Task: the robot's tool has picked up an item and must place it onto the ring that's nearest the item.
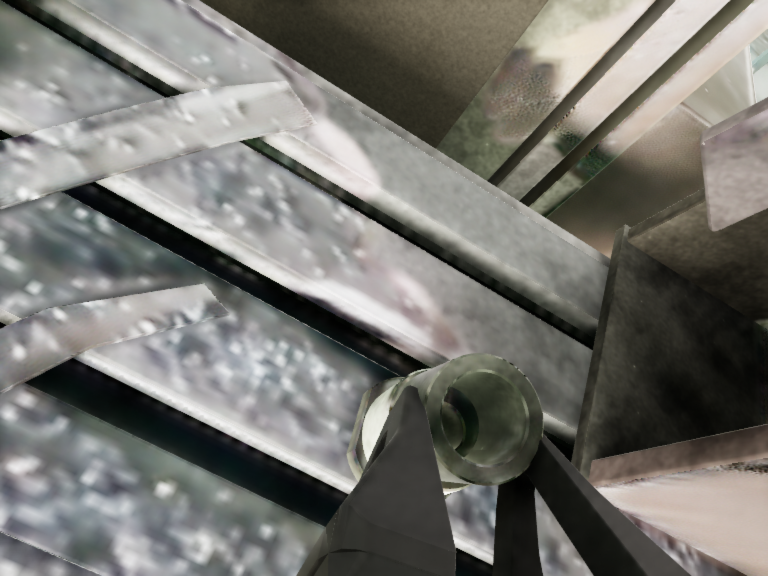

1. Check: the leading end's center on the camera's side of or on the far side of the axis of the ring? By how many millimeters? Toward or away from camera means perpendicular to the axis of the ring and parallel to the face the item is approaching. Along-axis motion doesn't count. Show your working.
Leading end at (442, 423), ring at (442, 426)
Gap along the axis ≈ 6.9 mm
Pushed straight on, it lands at (432, 429)
Its miss has a component of 10.9 px towards the camera
Scale that way ≈ 2.58 px/mm
Offset = 10.9 / 2.58 = 4.2 mm
=> 4.2 mm to the camera's side
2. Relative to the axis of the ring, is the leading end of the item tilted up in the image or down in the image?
Up
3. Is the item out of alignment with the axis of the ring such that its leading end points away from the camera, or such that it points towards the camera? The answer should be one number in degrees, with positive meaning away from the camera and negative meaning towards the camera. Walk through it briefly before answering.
Leading end at (442, 423)
30 mm back along its center line: (481, 417)
If it were straight, that would be at (496, 395)
The difference has a component of 22.0 px towards the camera
At about 2.92 px/mm, that's 22.0 / 2.92 = 7.5 mm
Its rear end leans asin(7.5 / 30) = 14° that way, so its leading end points away from the camera
=> +14
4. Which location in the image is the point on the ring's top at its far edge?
(486, 403)
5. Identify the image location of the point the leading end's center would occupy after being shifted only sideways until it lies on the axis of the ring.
(453, 420)
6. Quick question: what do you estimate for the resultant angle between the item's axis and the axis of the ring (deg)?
16
